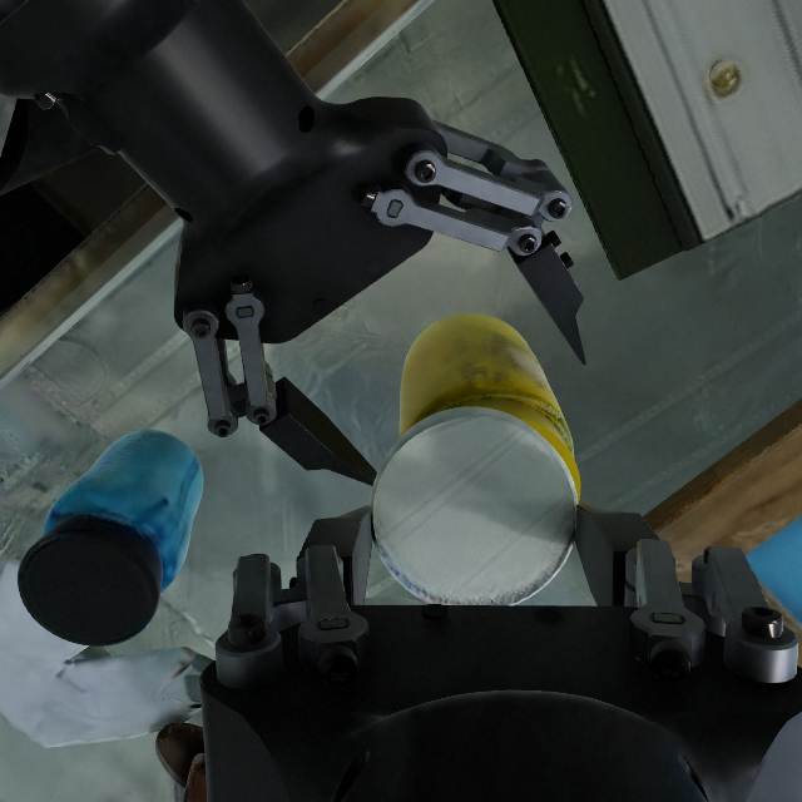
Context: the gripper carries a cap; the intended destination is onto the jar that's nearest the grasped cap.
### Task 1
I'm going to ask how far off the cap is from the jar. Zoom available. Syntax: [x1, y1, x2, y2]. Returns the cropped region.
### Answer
[290, 260, 740, 710]
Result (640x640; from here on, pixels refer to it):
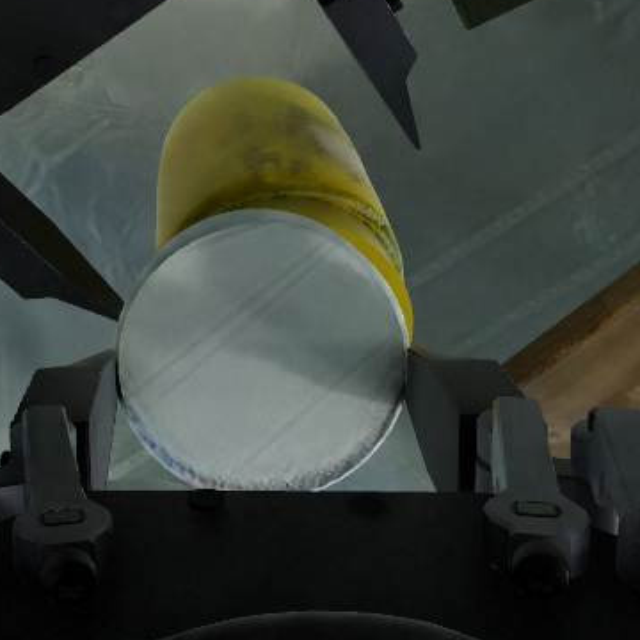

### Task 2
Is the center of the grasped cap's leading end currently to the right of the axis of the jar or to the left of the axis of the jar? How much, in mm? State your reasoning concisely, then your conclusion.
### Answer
Leading end at [257, 340], jar at [289, 332]
Gap along the axis ≈ 7.1 mm
Pushed straight on, it lands at [255, 324]
Its miss has a component of 32.4 px left
Scale that way ≈ 4.61 px/mm
Offset = 32.4 / 4.61 = 7.0 mm
Answer: 7.0 mm left

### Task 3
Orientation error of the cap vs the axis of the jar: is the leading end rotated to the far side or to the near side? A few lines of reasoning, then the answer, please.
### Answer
If it were straight, the cap would be seen about 31° from end-on
It's seen about 18° from end-on
Its rear end leans 31 - 18 = 13° to the near side, so its leading end points to the far side
Answer: far side

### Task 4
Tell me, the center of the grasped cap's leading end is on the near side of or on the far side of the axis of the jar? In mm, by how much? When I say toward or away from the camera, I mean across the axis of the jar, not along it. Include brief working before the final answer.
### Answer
Leading end at [257, 340], jar at [289, 332]
Gap along the axis ≈ 7.1 mm
Pushed straight on, it lands at [255, 324]
Its miss has a component of 14.1 px to the near side
Scale that way ≈ 3.99 px/mm
Offset = 14.1 / 3.99 = 3.5 mm
Answer: 3.5 mm to the near side

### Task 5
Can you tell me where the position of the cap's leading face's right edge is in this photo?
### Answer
[392, 319]

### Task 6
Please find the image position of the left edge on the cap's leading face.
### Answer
[124, 361]

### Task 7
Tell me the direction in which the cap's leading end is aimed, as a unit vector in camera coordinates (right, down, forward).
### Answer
[0.05, -0.18, 0.98]

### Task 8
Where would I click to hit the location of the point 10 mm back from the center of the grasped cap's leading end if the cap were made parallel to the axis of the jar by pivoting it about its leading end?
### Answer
[261, 366]
